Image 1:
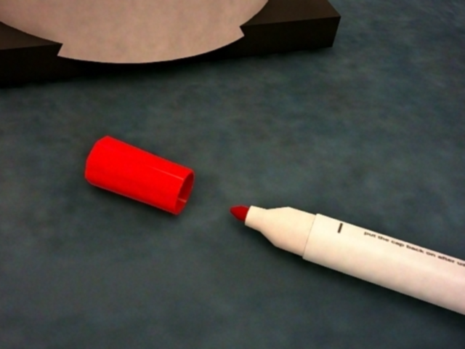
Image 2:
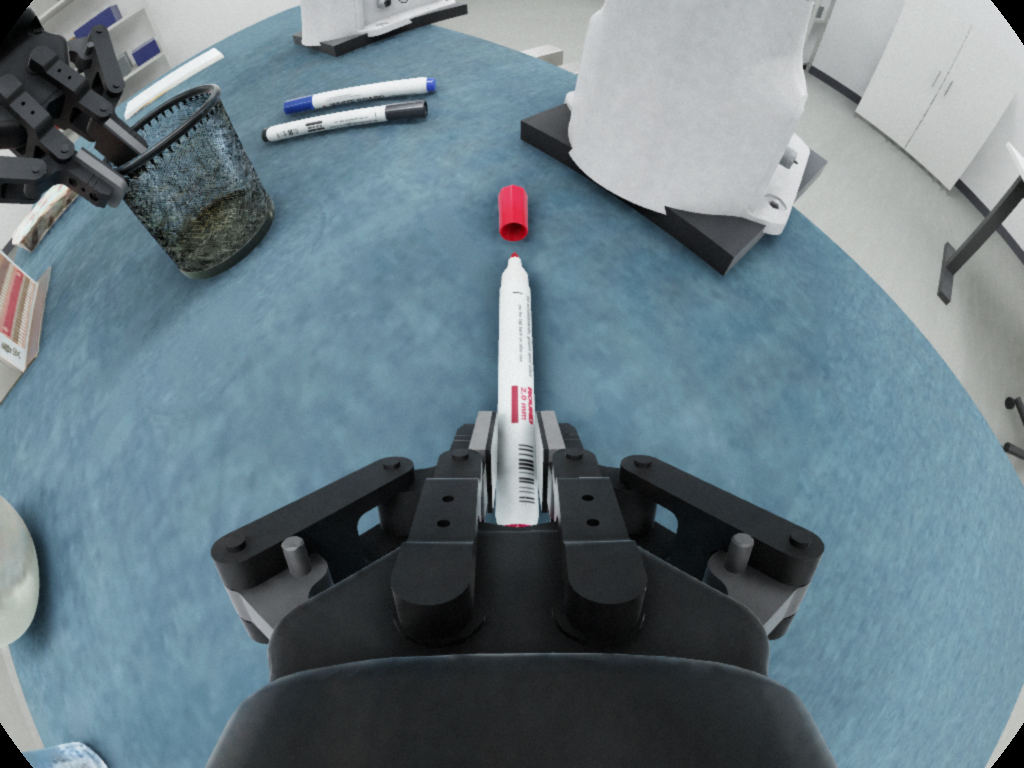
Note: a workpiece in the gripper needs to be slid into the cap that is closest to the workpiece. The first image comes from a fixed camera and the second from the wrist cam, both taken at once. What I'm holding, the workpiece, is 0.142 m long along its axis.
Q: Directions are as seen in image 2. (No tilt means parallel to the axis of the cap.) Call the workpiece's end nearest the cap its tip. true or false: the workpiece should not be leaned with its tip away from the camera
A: true
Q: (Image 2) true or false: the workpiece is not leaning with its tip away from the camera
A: false
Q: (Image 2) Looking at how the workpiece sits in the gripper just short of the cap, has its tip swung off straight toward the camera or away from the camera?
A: Its tip has swung 4° away from the camera.
